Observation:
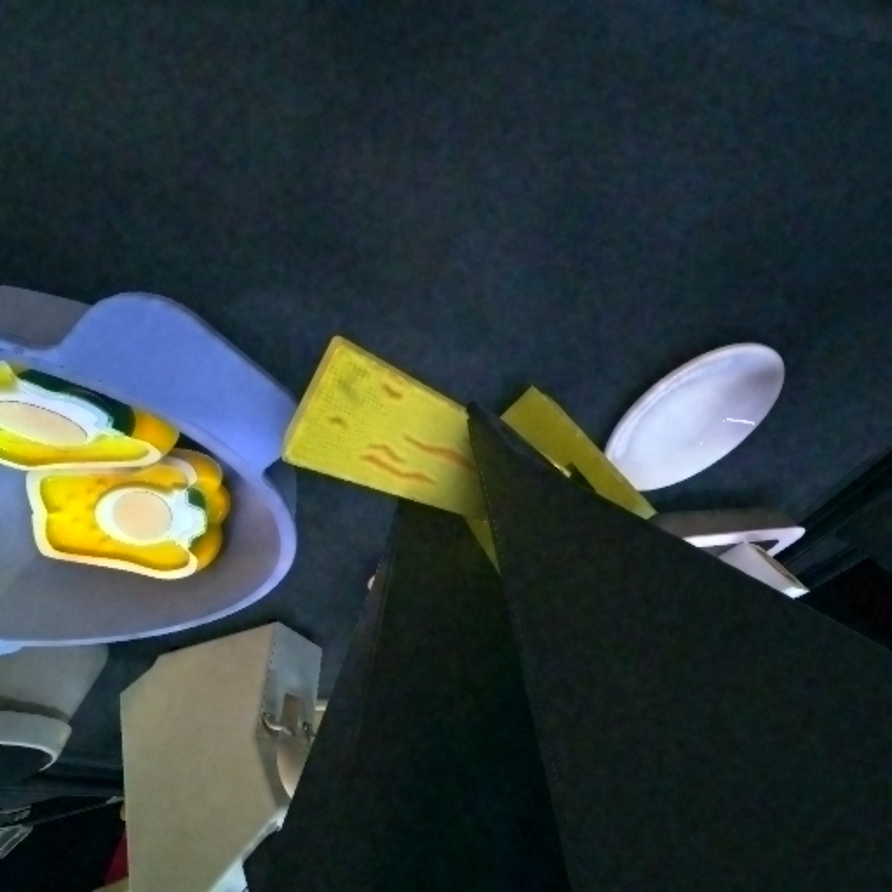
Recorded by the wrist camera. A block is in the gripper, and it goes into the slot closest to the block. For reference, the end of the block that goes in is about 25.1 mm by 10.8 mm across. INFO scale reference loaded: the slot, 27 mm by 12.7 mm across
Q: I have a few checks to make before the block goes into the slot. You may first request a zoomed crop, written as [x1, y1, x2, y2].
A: [270, 300, 680, 710]
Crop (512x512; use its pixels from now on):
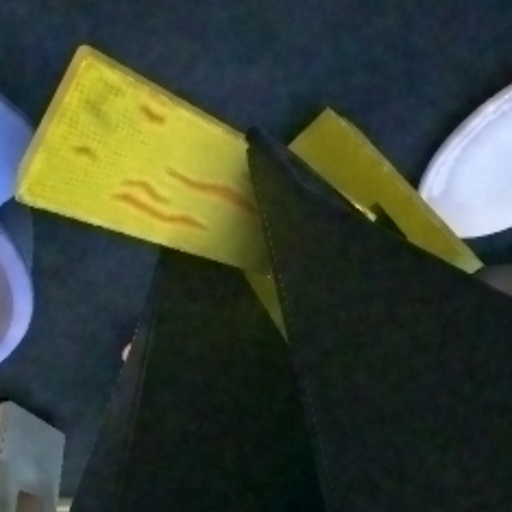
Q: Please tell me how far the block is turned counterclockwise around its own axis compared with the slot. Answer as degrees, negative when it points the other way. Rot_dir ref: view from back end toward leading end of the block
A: 14.3
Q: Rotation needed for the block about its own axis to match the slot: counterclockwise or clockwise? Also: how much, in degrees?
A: 14.3 degrees clockwise
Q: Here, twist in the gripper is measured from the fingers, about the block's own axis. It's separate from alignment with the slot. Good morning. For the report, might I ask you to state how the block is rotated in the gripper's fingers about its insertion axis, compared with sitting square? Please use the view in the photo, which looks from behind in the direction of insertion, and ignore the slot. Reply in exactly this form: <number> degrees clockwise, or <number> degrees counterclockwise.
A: 15.0 degrees counterclockwise
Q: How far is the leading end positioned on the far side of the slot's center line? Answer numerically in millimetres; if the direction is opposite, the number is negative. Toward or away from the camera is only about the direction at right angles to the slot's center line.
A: 2
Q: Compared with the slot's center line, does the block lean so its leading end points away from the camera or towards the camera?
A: towards
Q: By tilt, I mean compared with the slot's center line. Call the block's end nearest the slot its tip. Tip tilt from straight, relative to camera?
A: 10.1° toward the camera.
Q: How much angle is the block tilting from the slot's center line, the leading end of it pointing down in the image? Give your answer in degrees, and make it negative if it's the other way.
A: 3.6
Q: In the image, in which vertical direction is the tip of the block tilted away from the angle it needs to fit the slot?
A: Down
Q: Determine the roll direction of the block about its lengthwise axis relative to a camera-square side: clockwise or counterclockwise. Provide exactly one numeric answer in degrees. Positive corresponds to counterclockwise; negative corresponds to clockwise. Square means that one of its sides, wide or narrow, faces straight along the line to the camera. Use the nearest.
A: -17.3
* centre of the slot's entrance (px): (351, 249)
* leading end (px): (334, 243)
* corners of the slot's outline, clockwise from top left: (303, 259), (376, 201), (408, 238), (326, 297)
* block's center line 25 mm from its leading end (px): (270, 215)
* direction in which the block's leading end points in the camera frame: [0.76, 0.35, 0.55]
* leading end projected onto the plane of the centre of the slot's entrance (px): (343, 245)
